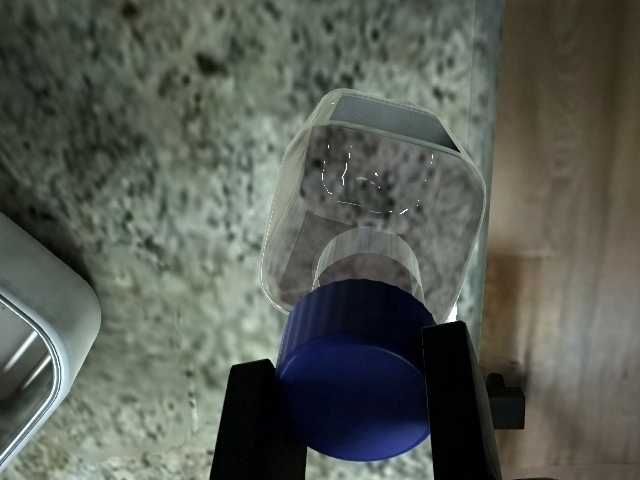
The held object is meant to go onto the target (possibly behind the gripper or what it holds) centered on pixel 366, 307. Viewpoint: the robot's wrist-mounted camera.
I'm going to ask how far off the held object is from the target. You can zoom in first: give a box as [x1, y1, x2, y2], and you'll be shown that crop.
[180, 170, 490, 480]
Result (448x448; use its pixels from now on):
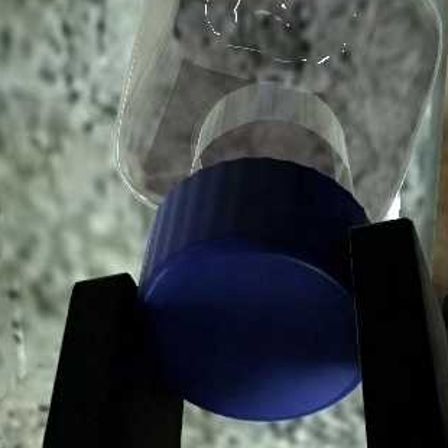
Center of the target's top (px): (269, 198)
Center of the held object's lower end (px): (261, 253)
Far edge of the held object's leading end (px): (259, 338)
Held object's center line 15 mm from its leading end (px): (255, 330)
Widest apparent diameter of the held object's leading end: 230 px
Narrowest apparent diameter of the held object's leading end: 180 px
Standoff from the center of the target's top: 19 mm
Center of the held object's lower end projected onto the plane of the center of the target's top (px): (264, 197)
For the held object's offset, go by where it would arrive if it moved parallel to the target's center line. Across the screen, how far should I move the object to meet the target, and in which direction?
1 mm to the right
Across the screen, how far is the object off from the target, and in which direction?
1 mm to the left
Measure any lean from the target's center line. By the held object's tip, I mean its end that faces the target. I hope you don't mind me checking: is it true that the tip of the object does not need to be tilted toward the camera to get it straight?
Yes
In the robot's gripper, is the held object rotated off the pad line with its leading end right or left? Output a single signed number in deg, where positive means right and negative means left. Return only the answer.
-1
